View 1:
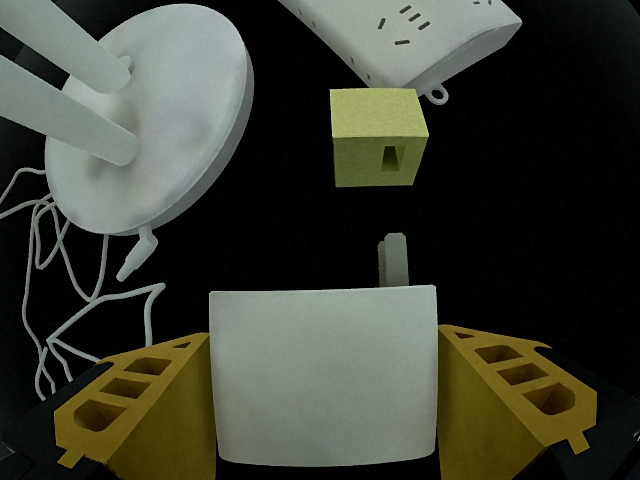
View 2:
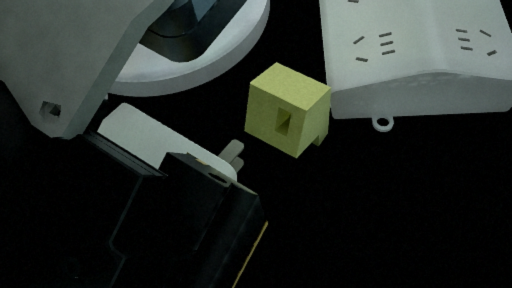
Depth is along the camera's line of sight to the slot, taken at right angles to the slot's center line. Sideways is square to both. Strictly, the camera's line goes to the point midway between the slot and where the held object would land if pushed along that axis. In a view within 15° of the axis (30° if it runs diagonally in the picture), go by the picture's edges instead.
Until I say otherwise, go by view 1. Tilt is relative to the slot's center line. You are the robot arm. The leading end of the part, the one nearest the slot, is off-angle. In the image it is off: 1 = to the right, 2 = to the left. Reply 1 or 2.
1
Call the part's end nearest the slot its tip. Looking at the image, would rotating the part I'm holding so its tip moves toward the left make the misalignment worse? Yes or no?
No
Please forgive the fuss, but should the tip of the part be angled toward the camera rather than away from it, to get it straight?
No
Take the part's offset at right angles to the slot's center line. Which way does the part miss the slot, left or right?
left
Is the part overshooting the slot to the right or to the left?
left
